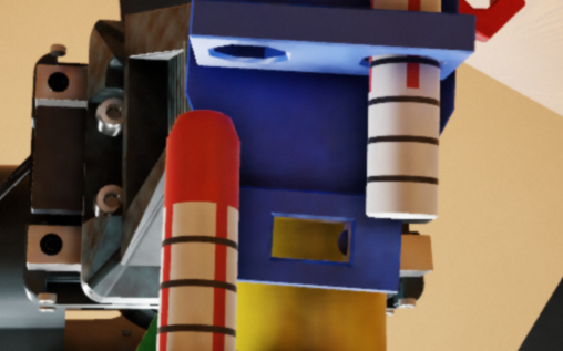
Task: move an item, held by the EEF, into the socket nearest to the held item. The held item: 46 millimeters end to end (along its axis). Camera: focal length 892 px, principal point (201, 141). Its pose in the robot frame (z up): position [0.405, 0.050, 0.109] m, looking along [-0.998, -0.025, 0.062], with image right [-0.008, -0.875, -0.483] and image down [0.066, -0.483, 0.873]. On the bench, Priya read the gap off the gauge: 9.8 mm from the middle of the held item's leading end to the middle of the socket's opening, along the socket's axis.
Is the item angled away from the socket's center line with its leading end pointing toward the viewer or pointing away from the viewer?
Away
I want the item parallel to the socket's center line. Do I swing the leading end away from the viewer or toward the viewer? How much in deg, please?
13 degrees toward
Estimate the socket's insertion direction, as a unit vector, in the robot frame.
[-0.18, 0.43, -0.89]
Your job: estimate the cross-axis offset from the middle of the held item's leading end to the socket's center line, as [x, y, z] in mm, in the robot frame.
[-6.0, -5.4, -1.4]
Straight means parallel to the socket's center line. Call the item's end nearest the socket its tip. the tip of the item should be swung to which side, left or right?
right
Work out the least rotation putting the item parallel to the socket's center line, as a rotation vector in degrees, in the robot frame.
[-1, -12, -6]
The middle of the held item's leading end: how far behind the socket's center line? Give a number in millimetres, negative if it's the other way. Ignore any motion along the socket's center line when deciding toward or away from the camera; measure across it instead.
-6.2
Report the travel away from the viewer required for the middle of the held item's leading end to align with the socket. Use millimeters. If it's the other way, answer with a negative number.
6.2
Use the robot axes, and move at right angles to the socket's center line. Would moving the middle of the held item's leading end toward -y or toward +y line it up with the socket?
-y
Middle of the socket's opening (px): (249, 53)
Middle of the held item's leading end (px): (204, 118)
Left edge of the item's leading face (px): (172, 117)
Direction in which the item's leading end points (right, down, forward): [0.03, -0.94, 0.34]
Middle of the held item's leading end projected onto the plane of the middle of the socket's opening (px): (208, 41)
